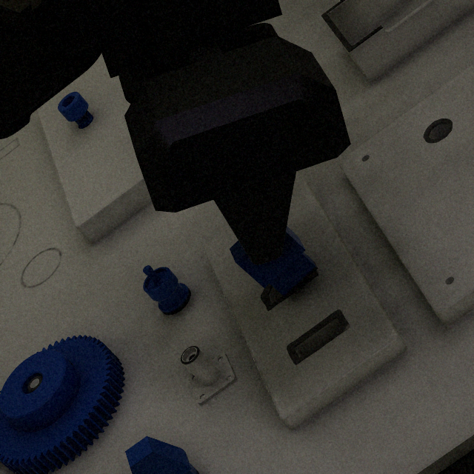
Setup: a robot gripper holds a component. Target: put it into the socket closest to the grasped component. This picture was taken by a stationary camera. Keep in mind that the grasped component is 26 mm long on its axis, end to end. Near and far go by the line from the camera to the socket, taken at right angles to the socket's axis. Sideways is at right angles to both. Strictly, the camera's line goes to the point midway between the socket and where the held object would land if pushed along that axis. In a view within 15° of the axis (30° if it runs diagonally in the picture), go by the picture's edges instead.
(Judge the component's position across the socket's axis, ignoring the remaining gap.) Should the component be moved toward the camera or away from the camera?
away from the camera

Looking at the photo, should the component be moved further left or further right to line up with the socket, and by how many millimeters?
Further left, 4 mm

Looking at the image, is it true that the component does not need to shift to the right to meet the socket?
Yes

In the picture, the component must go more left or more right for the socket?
More left

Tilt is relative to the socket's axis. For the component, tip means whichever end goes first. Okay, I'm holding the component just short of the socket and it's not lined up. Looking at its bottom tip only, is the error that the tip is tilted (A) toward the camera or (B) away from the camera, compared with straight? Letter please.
A

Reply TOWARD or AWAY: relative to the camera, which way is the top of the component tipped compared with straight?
AWAY

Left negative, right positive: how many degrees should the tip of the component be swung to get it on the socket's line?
-7°
